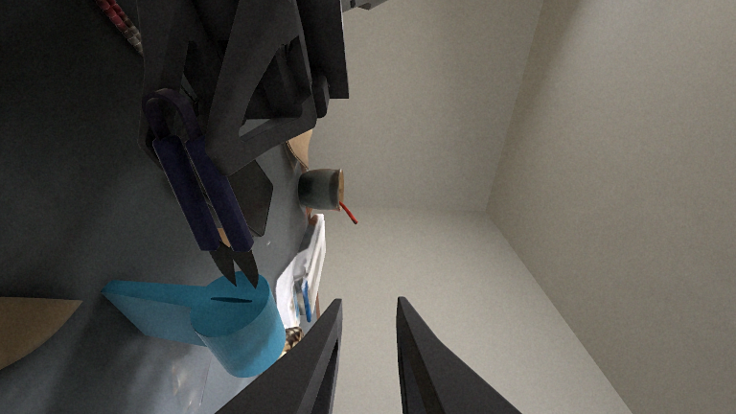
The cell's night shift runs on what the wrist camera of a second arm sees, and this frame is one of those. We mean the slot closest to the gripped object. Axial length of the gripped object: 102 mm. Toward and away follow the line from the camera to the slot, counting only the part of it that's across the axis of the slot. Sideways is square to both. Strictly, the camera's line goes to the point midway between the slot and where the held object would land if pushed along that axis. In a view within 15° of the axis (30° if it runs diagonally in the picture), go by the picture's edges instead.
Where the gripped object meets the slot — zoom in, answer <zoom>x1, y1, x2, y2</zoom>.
<zoom>110, 150, 310, 350</zoom>
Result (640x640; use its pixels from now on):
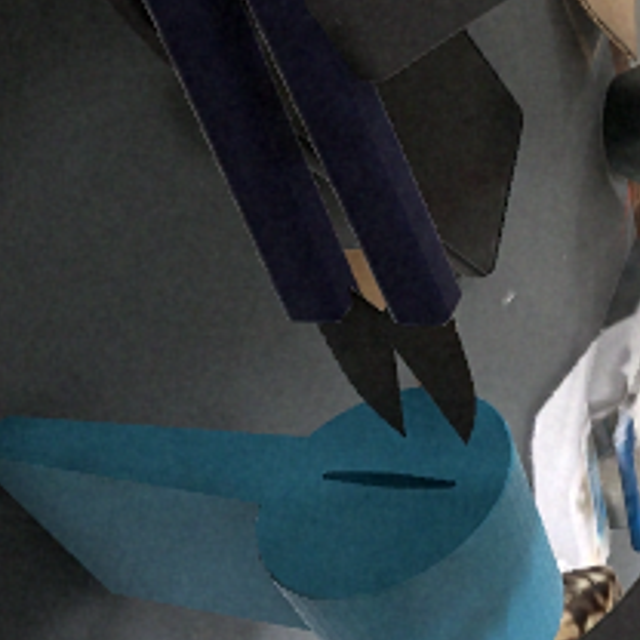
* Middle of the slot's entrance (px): [389, 480]
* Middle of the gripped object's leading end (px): [436, 441]
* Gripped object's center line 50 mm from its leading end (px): [338, 217]
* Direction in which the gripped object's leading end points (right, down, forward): [-0.02, 0.80, 0.60]
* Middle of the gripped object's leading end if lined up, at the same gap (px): [383, 469]
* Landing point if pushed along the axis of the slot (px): [440, 452]
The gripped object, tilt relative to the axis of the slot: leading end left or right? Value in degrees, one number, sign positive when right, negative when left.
0
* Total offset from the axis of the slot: 0.87 cm
